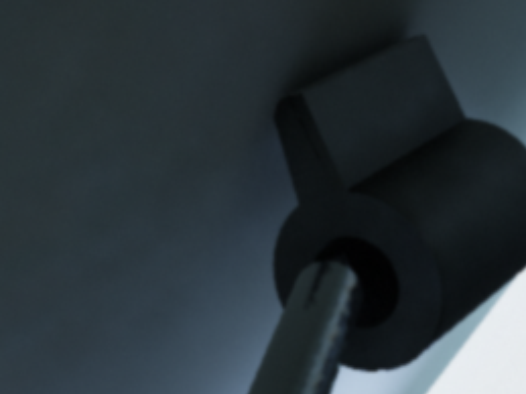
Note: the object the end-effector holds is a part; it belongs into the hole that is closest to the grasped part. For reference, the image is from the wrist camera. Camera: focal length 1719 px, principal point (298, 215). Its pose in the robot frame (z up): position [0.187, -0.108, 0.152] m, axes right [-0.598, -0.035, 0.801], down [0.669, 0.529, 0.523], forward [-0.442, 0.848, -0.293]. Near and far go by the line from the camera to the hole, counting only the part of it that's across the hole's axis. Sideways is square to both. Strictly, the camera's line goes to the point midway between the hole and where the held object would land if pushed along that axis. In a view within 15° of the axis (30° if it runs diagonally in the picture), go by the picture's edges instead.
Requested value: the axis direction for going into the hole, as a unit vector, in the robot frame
[-0.85, 0.53, 0.00]
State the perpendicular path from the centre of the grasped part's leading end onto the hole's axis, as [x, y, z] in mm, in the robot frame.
[2.3, 3.8, 2.3]
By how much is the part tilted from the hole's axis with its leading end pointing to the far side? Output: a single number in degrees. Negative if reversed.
13
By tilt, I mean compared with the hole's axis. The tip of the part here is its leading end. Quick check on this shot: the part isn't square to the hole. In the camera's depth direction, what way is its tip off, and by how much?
Away from the camera, 13°
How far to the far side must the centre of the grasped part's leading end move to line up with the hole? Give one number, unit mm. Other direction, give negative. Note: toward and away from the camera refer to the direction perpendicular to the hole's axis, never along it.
2.9
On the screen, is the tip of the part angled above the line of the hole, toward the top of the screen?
Yes
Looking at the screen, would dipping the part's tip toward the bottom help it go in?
Yes
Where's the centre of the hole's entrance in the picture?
(355, 282)
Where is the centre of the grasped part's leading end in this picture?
(342, 257)
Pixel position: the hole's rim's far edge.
(322, 304)
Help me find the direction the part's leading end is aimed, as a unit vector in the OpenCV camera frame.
[0.17, -0.39, 0.90]
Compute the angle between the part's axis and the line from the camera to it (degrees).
26
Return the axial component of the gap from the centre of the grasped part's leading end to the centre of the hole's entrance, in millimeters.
3.4
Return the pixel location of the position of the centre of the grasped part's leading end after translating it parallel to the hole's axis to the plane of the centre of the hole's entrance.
(353, 250)
